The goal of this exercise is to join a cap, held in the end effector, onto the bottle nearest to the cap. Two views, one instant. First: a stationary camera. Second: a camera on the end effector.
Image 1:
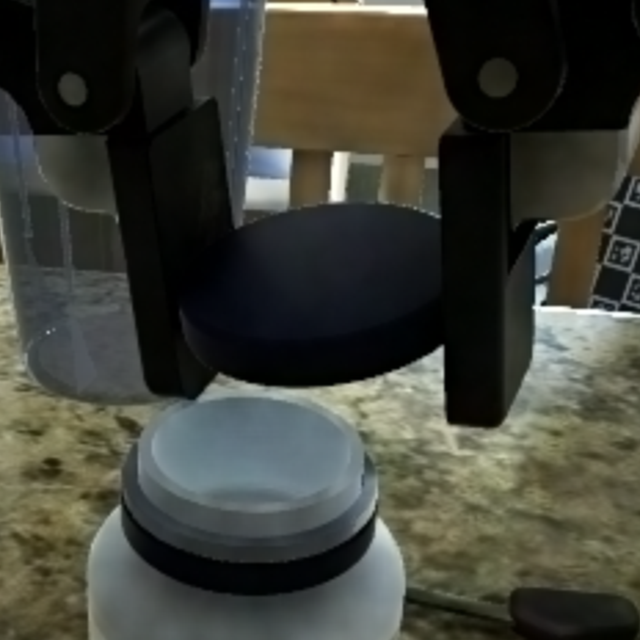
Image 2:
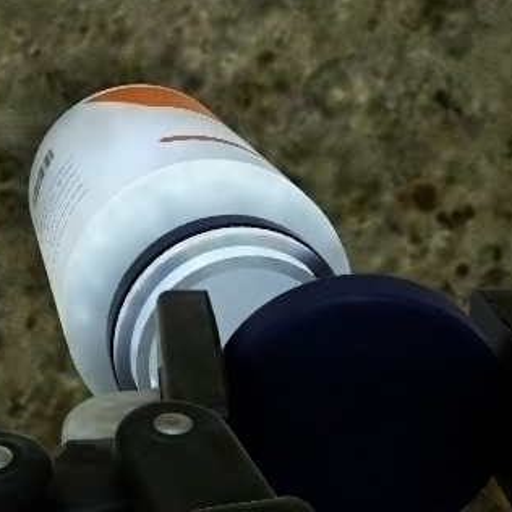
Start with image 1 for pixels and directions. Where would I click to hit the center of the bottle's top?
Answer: (251,446)
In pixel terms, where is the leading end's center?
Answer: (325,307)
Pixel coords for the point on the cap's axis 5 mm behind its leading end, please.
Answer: (321,274)
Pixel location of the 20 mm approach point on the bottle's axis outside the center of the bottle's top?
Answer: (256,321)
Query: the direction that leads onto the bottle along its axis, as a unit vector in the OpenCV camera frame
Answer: [-0.02, 0.83, 0.56]
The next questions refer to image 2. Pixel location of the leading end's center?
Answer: (351,402)
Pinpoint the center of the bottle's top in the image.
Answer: (243,359)
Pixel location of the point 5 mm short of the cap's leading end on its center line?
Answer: (358,424)
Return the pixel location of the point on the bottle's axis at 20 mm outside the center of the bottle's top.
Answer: (281,419)
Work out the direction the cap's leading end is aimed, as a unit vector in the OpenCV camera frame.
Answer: [0.00, -0.34, 0.94]
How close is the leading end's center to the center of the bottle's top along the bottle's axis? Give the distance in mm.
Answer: 22.7 mm
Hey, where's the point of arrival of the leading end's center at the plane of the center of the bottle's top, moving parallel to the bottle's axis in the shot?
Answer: (300,337)
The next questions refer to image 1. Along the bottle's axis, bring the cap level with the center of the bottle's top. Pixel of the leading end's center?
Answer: (314,450)
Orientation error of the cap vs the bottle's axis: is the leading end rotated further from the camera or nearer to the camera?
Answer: Further
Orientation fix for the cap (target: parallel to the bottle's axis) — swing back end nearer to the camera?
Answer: No
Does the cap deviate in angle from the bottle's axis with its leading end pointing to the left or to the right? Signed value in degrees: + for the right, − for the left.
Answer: 11
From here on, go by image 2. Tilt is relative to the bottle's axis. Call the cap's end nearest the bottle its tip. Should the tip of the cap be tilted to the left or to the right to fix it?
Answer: The tip should be tilted to the left.
